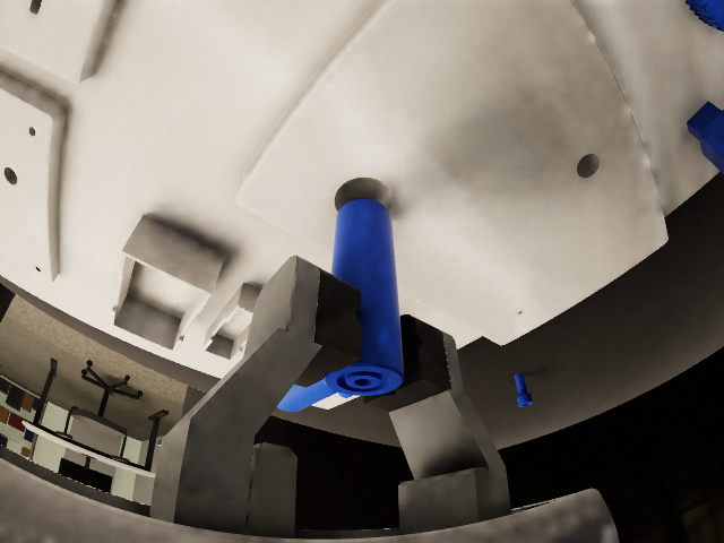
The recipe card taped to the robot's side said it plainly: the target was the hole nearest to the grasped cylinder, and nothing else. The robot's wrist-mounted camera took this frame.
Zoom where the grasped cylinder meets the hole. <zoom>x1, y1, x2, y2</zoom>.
<zoom>270, 120, 590, 440</zoom>
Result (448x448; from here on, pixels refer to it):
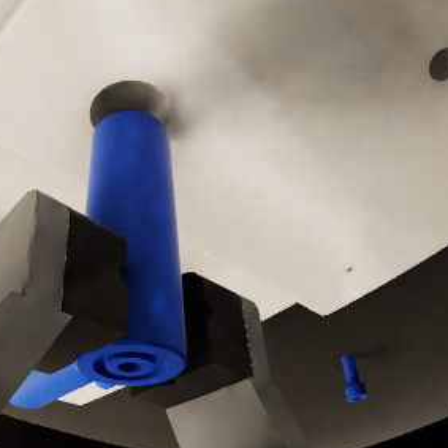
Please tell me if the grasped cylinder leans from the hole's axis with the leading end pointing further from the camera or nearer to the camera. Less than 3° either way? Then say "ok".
ok
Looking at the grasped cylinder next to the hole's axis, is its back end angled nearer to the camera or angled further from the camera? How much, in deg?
0°
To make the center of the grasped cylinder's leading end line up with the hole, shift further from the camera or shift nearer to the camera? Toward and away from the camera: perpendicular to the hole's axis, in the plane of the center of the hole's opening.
nearer
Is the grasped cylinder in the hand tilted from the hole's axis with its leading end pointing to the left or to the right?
right
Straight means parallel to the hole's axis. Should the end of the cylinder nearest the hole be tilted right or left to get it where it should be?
left
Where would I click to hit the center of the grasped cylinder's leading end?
(130, 140)
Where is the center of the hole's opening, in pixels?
(130, 114)
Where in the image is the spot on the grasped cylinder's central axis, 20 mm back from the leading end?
(130, 212)
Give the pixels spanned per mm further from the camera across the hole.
3.8
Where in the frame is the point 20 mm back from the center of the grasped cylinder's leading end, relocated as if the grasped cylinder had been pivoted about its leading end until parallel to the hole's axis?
(134, 212)
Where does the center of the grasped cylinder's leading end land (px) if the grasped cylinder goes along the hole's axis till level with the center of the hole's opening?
(130, 127)
